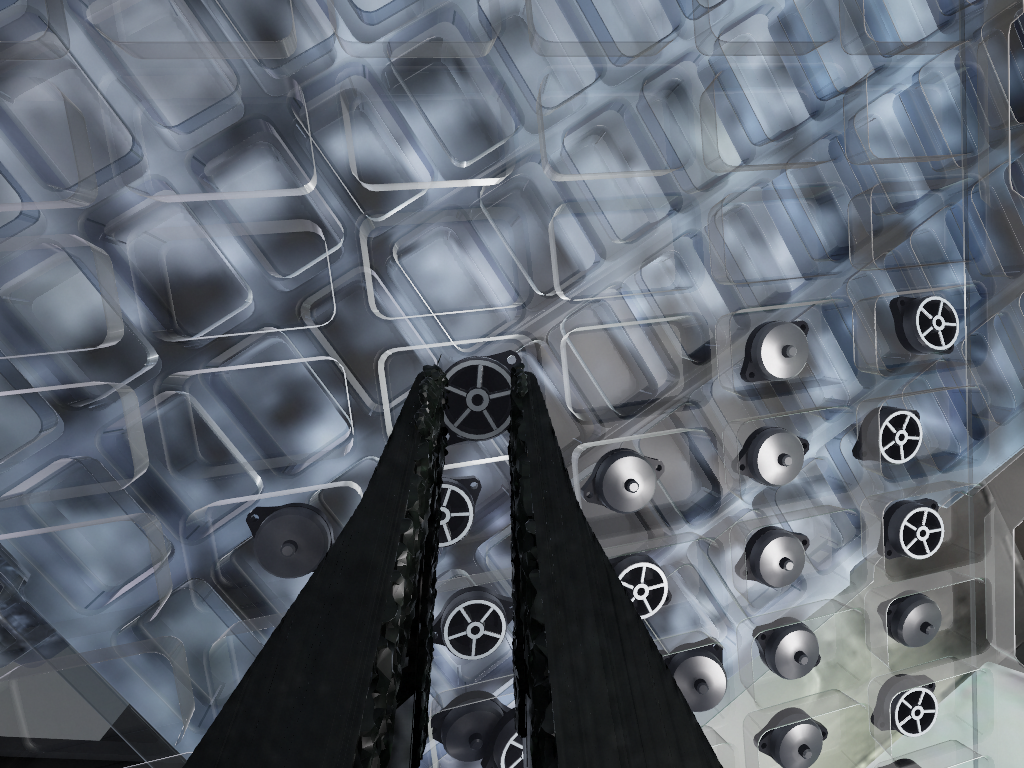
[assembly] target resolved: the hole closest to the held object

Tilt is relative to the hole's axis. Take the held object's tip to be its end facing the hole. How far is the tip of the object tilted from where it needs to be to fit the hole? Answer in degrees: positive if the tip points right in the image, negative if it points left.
+9°
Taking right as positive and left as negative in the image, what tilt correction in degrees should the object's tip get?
-9°
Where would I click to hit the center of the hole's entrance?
[463, 390]
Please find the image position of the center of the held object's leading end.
[478, 397]
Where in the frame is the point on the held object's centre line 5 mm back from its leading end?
[477, 399]
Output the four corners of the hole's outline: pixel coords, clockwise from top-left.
[373, 349], [535, 330], [546, 428], [388, 452]
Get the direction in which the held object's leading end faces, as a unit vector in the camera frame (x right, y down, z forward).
[-0.03, -0.06, 1.00]
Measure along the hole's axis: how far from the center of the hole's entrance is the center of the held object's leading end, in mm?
Can't tell exactly when looking along the axis: roughly 10 to 24 mm. A side view would settle it.
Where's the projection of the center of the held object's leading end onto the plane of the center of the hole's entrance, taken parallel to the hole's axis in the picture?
[471, 391]
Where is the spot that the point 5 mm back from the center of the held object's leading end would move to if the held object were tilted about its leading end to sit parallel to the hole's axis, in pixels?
[481, 399]
